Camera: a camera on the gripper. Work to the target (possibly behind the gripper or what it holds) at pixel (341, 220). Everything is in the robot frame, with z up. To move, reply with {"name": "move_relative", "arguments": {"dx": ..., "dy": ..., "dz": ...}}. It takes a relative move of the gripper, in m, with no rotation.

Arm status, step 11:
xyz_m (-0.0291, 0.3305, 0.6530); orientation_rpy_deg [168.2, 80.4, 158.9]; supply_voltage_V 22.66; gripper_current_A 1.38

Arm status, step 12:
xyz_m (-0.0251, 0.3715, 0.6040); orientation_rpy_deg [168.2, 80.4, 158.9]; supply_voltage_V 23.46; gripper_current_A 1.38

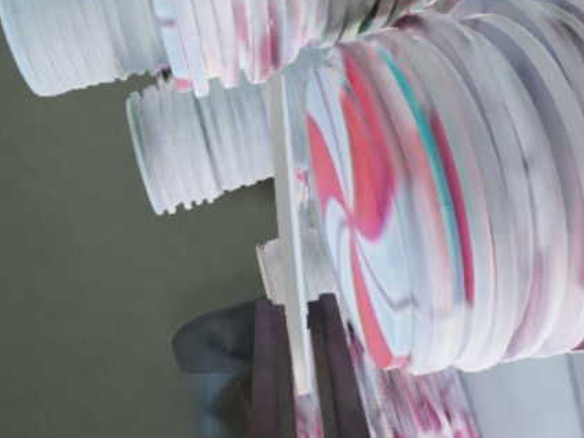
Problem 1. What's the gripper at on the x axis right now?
-0.0251
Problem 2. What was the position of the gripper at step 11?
(-0.0291, 0.3305, 0.6530)
